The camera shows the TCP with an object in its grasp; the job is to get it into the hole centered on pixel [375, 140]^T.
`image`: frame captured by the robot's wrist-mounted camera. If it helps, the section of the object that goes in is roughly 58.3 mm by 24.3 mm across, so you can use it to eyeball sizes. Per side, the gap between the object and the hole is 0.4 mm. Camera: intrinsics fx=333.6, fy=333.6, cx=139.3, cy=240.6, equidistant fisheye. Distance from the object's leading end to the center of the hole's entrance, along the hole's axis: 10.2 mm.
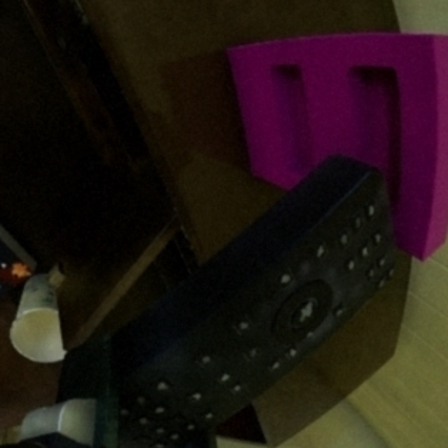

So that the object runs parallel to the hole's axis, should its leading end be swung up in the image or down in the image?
down
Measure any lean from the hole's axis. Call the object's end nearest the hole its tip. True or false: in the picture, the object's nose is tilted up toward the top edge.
True
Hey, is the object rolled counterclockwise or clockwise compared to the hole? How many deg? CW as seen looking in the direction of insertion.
clockwise, 0.2°
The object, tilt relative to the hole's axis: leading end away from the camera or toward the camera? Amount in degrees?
toward, 13.6°
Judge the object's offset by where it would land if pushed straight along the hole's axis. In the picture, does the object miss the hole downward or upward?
It misses downward in the picture.
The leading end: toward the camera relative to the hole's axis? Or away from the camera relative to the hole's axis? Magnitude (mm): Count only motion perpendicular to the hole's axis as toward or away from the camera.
away, 9.1 mm
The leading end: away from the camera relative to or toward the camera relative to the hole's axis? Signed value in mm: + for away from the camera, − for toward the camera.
+9.1
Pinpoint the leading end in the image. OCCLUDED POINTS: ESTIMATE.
(373, 212)
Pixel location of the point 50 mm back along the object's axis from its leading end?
(284, 296)
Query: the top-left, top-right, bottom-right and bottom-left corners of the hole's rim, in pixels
(345, 64), (397, 67), (397, 218), (354, 198)
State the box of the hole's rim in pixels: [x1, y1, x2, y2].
[345, 64, 397, 218]
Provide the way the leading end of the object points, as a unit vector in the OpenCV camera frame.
[0.77, -0.63, -0.08]
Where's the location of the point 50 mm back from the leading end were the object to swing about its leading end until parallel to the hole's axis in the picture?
(278, 263)
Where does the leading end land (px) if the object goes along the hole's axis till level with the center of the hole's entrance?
(387, 203)
